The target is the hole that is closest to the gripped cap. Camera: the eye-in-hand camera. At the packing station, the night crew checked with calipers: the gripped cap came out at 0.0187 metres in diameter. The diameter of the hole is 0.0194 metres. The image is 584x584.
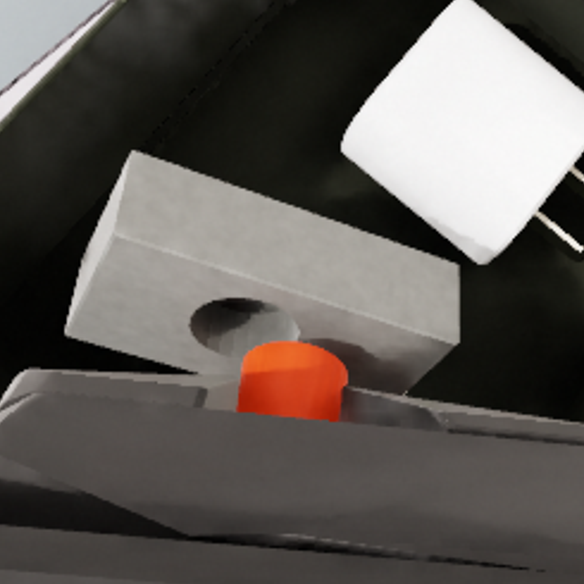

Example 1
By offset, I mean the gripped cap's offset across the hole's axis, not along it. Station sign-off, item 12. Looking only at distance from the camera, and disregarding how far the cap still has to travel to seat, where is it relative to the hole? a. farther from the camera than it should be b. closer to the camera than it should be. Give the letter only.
a
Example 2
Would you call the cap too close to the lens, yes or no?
No
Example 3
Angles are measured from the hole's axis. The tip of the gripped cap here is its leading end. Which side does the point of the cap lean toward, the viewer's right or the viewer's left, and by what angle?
The viewer's right, 3.2°
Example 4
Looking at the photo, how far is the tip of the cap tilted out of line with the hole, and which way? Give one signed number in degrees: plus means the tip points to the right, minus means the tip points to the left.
3.2°
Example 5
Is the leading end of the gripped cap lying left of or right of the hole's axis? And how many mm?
10 mm right
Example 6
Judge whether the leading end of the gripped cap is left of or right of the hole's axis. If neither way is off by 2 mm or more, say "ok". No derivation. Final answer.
right
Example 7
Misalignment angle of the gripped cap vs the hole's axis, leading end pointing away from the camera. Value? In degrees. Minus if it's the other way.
0.5
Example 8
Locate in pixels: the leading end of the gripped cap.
[295, 371]
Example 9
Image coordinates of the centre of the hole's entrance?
[244, 329]
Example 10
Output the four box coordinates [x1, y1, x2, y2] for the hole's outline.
[189, 297, 299, 359]
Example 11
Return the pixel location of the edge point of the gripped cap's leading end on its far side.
[290, 398]
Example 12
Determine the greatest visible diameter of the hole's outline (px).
110
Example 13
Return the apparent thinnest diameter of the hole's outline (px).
61
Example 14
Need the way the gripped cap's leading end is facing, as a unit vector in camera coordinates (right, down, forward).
[0.10, -0.81, 0.57]
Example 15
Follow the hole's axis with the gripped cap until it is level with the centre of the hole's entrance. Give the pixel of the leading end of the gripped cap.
[297, 344]
